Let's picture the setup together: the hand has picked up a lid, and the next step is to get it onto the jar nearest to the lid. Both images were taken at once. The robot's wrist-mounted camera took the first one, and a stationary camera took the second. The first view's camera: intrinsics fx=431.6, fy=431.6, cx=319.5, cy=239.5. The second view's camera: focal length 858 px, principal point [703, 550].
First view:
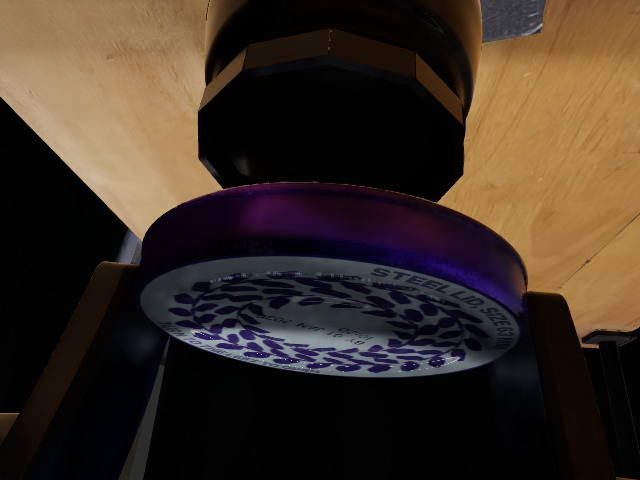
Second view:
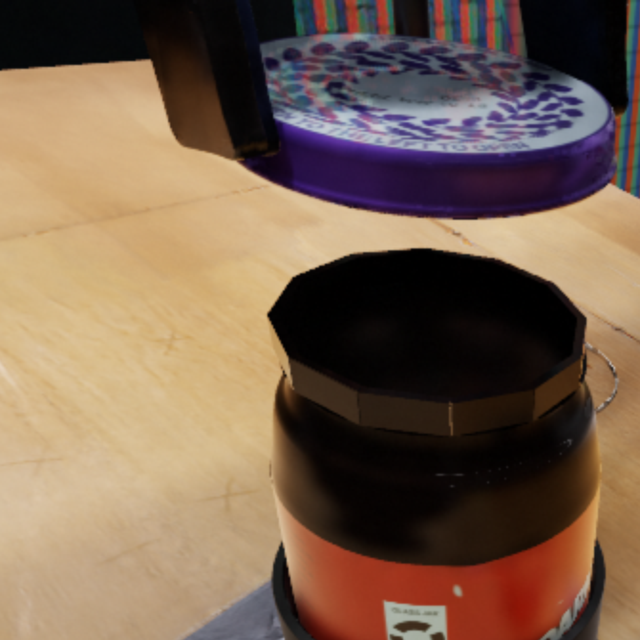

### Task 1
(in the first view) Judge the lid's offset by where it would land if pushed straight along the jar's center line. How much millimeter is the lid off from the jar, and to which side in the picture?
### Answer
2.5 mm to the right
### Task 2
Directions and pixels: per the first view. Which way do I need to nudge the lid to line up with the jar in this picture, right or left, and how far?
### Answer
Left, 2.5 mm
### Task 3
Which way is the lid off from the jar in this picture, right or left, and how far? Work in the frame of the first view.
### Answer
Right, 2.5 mm
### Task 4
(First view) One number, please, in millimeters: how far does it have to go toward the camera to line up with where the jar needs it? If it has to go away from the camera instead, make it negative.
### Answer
-4.5 mm
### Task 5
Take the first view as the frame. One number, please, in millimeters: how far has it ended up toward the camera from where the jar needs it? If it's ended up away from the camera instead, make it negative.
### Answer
+4.5 mm
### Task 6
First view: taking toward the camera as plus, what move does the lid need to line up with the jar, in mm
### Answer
-4.5 mm
